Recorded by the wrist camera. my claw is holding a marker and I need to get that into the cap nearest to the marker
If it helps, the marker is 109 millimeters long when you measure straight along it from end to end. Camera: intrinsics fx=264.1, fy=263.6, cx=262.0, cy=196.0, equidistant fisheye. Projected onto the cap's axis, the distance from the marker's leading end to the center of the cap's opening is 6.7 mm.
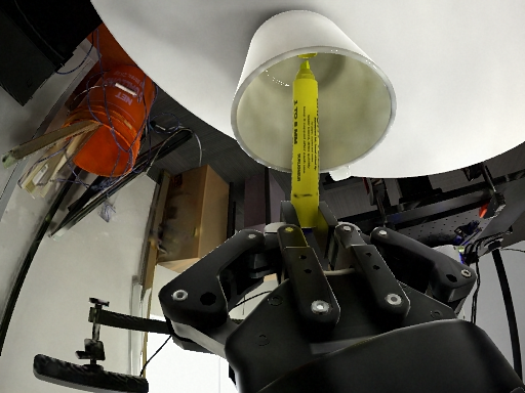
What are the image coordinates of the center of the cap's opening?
[305, 53]

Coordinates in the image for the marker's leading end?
[305, 60]

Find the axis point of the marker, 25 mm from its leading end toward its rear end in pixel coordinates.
[306, 95]

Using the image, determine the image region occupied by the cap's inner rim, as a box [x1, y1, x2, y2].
[294, 49, 316, 57]

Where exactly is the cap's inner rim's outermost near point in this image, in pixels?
[305, 49]

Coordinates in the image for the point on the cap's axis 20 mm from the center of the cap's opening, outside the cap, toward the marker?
[306, 80]

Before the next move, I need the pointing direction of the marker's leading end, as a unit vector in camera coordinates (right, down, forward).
[0.01, -1.00, -0.08]

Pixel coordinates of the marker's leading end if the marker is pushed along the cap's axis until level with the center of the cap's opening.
[304, 52]

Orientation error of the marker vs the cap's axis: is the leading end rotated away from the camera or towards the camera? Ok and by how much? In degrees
1.9 deg away

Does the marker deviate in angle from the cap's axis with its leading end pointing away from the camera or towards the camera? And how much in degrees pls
1.9 deg away

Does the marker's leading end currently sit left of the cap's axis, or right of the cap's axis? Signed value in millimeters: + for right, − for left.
-0.3

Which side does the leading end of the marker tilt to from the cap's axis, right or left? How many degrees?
0.3 deg left

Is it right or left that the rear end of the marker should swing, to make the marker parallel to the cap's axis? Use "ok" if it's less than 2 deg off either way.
ok
